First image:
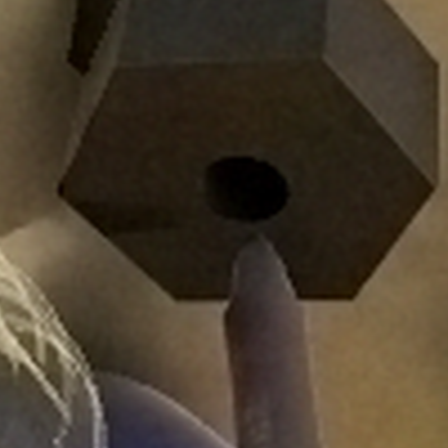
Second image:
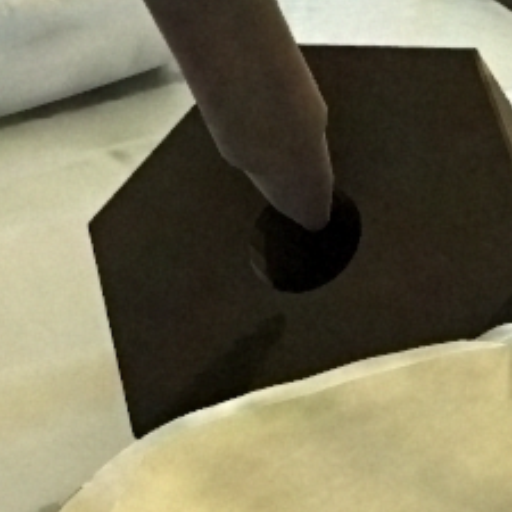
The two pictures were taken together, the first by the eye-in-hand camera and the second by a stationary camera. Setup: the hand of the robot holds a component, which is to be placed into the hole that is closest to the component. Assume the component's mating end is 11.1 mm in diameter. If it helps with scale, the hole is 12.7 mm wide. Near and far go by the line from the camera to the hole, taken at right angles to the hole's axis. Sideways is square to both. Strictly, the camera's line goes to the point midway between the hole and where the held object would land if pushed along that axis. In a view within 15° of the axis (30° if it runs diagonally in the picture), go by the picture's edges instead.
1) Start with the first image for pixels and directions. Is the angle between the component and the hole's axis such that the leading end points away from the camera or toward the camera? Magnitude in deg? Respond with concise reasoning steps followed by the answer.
If it were straight, the component would be seen about 45° from end-on
It's seen about 43° from end-on
Its tail end leans 45 - 43 = 2° toward the camera, so its leading end points away from the camera
Answer: away, 2°

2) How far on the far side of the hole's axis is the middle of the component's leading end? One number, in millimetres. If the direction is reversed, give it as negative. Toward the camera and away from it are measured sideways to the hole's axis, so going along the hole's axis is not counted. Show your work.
The first image: leading end at (254, 238), hole at (243, 189)
The second image: leading end at (316, 220), hole at (304, 237)
Let g be the gap along the axis, d the offset away from the first image's camera, and s the offset to the right in the first image
s ≈ 2.3 mm
In the first image it looks 6.6 mm out along the axis: 0.69 g + 0.73 d - 0.01 s = 6.6
In the second image it looks 0.4 mm out along the axis: 0.58 g - 0.82 d - 0.05 s = 0.4
Solving: g = 5.9 mm, d = 3.5 mm
Answer: 3.5

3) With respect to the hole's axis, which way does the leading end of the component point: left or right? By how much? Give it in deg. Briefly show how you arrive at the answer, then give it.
Leading end at (254, 238)
30 mm back along its center line: (274, 396)
If it were straight, that would be at (234, 401)
The difference has a component of 38.5 px right
At about 7.81 px/mm, that's 38.5 / 7.81 = 4.9 mm
Its tail end leans asin(4.9 / 30) = 9° that way, so its leading end points left
Answer: left, 9°
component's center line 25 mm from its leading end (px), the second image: (243, 66)
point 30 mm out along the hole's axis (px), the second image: (181, 98)
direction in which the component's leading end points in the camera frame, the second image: [0.28, 0.57, 0.77]
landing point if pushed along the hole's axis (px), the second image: (338, 245)
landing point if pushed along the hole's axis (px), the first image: (257, 209)
